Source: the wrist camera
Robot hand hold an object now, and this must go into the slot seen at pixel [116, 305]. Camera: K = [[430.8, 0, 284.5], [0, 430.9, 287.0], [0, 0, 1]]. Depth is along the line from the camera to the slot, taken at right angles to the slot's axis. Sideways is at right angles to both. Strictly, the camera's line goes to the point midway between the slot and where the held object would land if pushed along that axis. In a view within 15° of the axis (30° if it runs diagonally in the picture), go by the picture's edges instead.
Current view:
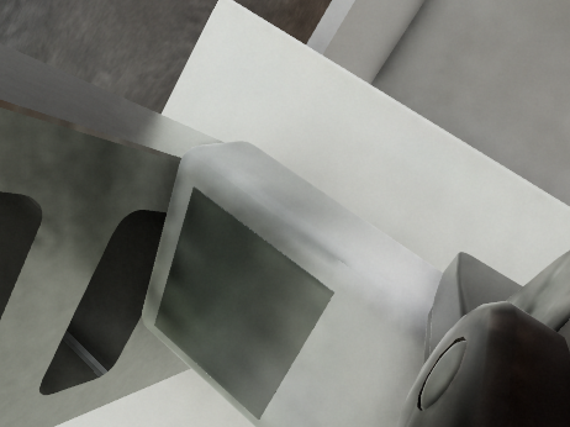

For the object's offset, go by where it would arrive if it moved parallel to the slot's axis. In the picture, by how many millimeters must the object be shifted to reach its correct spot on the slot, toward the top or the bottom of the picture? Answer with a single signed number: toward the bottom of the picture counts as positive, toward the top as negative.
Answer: +19.3 mm
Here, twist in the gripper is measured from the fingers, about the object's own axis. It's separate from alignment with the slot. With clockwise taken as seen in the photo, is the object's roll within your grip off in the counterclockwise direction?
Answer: Yes
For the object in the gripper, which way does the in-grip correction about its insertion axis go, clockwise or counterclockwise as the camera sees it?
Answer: clockwise
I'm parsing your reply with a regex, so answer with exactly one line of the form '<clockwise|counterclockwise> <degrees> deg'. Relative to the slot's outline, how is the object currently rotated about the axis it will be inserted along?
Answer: counterclockwise 18.7 deg
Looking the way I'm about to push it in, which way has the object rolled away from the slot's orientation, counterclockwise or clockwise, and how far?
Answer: Counterclockwise, 18.7°.
